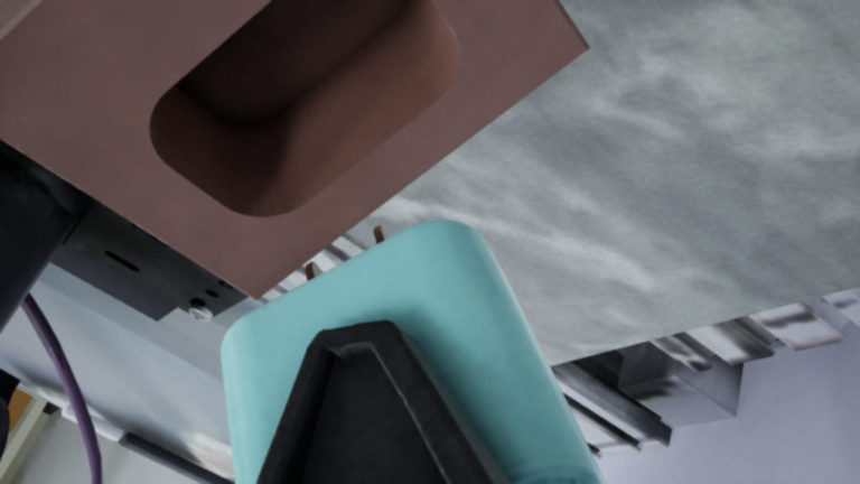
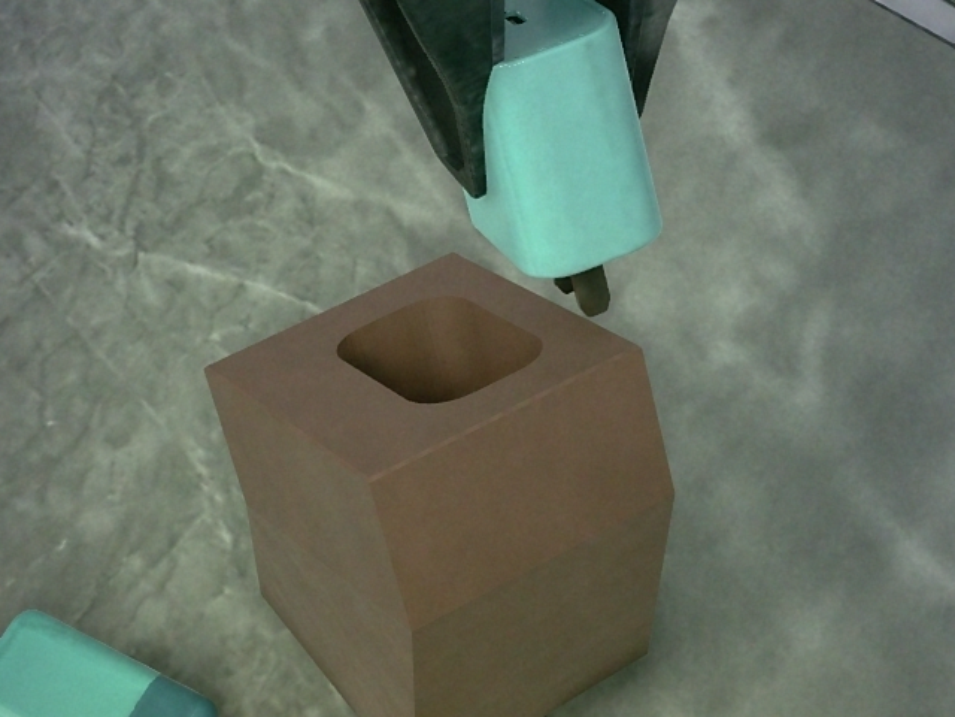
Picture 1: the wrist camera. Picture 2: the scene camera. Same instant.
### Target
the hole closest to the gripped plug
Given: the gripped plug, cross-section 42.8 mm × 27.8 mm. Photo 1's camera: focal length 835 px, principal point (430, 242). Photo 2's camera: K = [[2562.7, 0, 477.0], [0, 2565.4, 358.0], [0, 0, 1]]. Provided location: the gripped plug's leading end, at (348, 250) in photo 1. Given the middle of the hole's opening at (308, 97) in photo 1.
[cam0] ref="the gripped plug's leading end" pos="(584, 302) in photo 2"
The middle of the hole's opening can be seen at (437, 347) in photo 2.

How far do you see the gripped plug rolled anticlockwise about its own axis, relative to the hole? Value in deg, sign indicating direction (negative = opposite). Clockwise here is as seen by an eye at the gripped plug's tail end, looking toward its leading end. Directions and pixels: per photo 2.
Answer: -11

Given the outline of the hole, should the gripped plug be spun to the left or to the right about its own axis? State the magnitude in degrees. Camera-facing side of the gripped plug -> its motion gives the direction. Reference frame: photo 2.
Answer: Right, 11°

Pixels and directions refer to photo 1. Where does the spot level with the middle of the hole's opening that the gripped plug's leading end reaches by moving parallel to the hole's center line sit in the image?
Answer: (345, 240)

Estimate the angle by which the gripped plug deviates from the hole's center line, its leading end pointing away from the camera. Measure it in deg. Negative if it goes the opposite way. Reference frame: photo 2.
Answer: 0

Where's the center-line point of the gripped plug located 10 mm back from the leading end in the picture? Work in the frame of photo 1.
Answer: (360, 292)

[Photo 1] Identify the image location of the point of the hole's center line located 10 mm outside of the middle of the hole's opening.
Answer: (320, 137)

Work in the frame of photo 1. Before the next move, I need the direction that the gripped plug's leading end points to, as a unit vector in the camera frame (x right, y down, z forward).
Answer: [-0.27, -0.65, 0.71]

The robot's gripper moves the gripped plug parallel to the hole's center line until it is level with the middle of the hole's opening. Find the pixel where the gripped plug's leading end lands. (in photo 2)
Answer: (587, 314)

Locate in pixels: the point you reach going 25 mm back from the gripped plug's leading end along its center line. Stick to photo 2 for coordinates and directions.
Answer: (555, 182)

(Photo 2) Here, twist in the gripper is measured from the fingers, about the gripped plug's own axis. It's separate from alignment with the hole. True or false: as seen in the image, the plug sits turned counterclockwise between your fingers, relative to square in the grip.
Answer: False

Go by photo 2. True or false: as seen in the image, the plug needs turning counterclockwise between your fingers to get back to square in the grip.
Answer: True

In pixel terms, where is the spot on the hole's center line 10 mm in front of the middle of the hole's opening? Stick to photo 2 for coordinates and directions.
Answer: (425, 301)

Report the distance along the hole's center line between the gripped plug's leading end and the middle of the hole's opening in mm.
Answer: 2.5 mm

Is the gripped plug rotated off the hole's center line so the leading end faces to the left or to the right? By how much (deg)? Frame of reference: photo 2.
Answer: 0°

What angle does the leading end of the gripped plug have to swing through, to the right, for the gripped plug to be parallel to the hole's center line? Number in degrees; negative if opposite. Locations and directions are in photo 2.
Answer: 0

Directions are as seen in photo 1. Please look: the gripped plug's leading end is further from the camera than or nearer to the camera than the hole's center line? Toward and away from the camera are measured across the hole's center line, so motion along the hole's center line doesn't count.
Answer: Further
